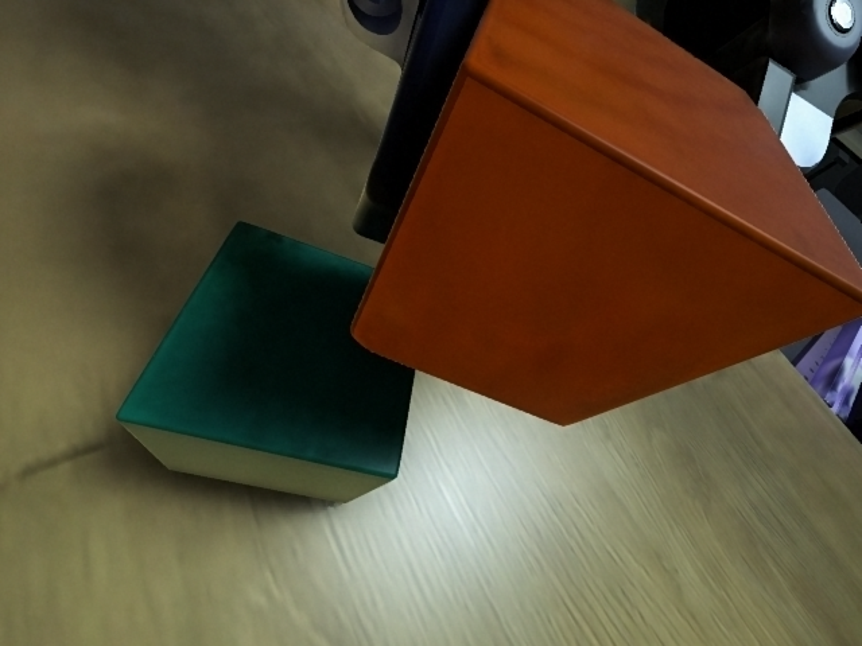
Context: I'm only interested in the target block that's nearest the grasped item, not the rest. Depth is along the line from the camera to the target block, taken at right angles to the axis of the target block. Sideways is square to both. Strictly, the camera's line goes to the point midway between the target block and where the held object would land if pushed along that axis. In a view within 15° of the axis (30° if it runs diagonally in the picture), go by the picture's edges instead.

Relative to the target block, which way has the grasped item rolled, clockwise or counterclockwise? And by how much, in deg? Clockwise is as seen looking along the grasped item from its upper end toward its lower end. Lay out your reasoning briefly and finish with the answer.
Across its lower end, its midline runs from x=382, y=251 to x=564, y=334
Matched to the target block, that would run from x=379, y=259 to x=564, y=326
So it's rolled about 5° clockwise
So: 5 deg clockwise
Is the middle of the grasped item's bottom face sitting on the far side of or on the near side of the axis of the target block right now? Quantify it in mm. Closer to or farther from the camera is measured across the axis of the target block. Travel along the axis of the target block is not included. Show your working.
Lower end at x=478, y=295, target block at x=310, y=335
Gap along the axis ≈ 26.0 mm
Pushed straight on, it lands at x=427, y=353
Its miss has a component of 40.6 px to the far side
Scale that way ≈ 3.82 px/mm
Offset = 40.6 / 3.82 = 10.6 mm
So: 10.6 mm to the far side
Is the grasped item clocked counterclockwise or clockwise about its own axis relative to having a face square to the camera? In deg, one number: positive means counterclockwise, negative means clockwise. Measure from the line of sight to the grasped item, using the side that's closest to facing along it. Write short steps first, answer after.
Across its lower end, its midline runs from x=382, y=251 to x=564, y=334
Square to the camera, that would run from x=401, y=227 to x=557, y=364
So it's rolled about 23° counterclockwise
So: +23
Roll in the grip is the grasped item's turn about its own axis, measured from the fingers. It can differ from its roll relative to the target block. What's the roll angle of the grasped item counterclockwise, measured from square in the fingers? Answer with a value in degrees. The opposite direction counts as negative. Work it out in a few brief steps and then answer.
Across its lower end, its midline runs from x=382, y=251 to x=564, y=334
Square in the fingers, that would run from x=379, y=259 to x=564, y=326
So it's rolled about 6° clockwise
So: -6
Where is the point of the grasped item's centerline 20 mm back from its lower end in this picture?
x=544, y=220
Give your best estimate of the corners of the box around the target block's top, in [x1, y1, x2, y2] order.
[108, 215, 431, 480]
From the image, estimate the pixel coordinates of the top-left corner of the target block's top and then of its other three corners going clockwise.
x=237, y=215, x=431, y=285, x=399, y=480, x=108, y=418
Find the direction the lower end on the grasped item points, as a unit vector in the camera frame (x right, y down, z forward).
[-0.37, 0.47, 0.80]
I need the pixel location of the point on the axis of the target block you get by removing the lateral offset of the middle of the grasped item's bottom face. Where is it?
x=329, y=262
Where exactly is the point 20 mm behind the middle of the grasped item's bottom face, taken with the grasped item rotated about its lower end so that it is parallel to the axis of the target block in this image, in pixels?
x=545, y=219
